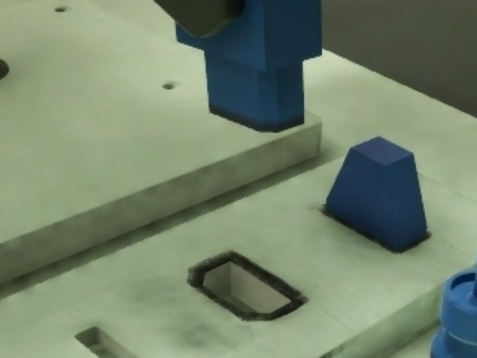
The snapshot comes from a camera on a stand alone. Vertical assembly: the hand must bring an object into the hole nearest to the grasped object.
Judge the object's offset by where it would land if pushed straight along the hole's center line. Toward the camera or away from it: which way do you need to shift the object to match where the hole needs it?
Away

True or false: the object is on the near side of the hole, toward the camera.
True

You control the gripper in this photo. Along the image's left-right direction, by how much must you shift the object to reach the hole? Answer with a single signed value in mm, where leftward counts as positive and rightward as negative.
+2 mm

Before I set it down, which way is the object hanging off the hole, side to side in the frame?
Right

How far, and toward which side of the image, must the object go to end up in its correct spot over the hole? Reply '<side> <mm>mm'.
left 2mm

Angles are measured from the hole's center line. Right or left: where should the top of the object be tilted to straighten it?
right

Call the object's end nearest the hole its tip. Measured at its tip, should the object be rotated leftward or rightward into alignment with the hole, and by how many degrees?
Leftward, 3°

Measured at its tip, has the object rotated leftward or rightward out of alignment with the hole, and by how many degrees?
Rightward, 3°

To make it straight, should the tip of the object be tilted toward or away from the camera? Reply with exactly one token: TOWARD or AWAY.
AWAY

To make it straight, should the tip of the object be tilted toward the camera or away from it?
The tip should be tilted 5° away from the camera.
